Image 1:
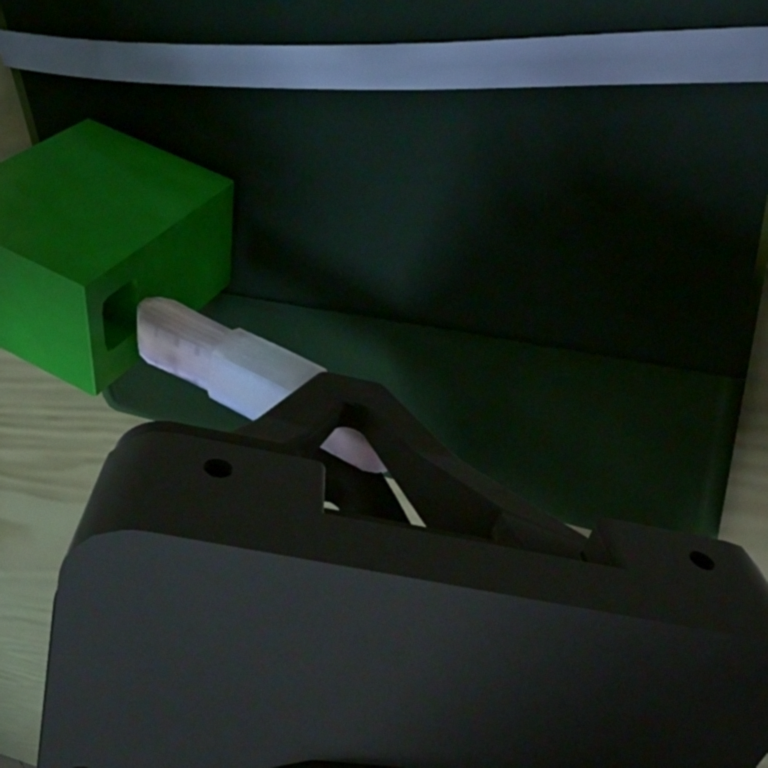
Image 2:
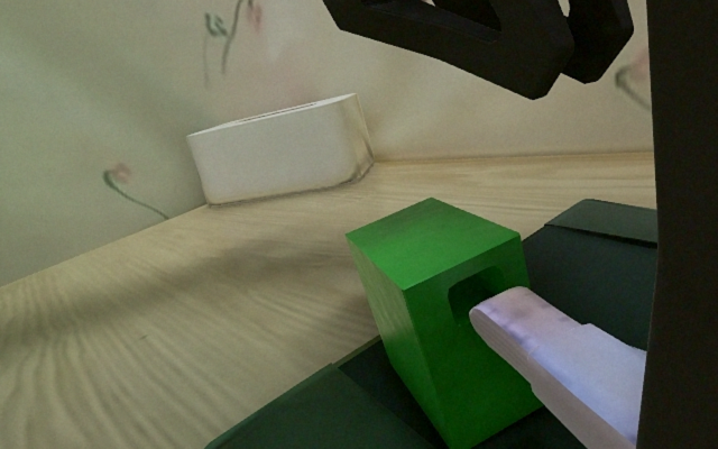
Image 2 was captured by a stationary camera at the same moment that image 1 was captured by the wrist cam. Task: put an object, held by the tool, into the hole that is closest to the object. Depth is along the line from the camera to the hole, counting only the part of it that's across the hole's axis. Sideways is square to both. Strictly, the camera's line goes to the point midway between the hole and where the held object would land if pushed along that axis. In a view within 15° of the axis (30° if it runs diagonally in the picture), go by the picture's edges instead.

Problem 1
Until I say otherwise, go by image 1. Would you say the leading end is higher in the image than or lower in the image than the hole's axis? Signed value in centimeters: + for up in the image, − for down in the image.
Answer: 0.06

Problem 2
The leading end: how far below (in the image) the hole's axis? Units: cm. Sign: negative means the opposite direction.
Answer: -0.06

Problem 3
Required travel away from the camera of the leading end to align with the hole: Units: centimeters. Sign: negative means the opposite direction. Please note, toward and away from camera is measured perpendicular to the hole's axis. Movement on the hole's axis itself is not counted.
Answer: 0.00

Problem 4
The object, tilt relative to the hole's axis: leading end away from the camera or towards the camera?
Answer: towards

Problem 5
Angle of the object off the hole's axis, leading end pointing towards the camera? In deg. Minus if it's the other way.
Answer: 2

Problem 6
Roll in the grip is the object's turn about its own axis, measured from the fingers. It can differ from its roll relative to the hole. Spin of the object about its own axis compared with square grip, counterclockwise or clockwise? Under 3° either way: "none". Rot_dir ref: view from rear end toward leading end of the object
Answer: counterclockwise
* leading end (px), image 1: (142, 322)
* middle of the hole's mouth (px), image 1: (121, 315)
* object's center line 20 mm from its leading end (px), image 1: (219, 360)
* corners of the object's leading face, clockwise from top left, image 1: (131, 308), (152, 291), (153, 335), (133, 353)
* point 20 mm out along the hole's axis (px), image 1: (196, 351)
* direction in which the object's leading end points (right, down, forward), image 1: [-0.89, -0.42, 0.19]
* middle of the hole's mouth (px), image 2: (478, 295)
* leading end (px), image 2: (493, 306)
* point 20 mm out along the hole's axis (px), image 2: (537, 337)
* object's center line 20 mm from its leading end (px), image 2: (557, 356)
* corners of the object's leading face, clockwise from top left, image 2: (466, 305), (515, 281), (520, 307), (472, 330)
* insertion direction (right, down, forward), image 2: [-0.32, -0.25, 0.91]
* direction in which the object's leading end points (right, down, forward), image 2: [-0.30, -0.28, 0.91]
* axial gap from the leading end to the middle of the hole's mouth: 0.54 cm
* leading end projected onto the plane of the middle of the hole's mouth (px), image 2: (480, 296)
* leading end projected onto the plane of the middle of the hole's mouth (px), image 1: (123, 312)
